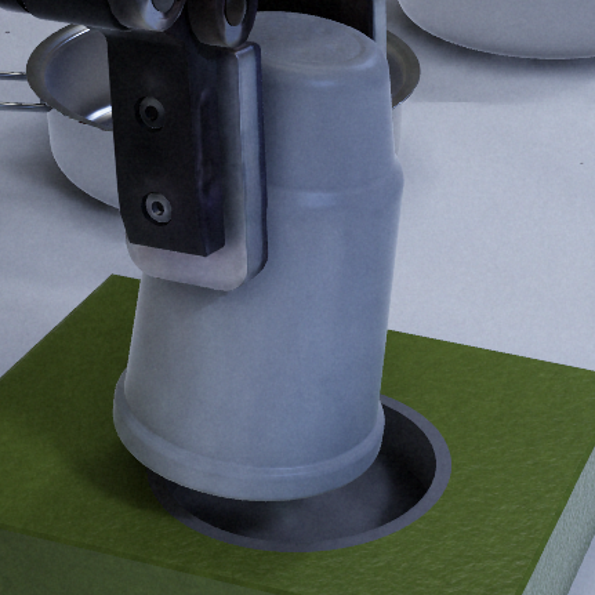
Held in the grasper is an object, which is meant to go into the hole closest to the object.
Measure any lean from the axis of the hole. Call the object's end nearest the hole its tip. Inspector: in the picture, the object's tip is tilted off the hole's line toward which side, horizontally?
Left

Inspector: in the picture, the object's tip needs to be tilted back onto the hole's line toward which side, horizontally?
Right

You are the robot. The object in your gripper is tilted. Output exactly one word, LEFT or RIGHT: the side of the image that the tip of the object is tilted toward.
LEFT

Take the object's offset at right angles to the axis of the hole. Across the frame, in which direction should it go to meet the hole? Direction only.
right

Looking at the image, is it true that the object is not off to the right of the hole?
Yes

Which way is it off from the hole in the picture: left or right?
Left
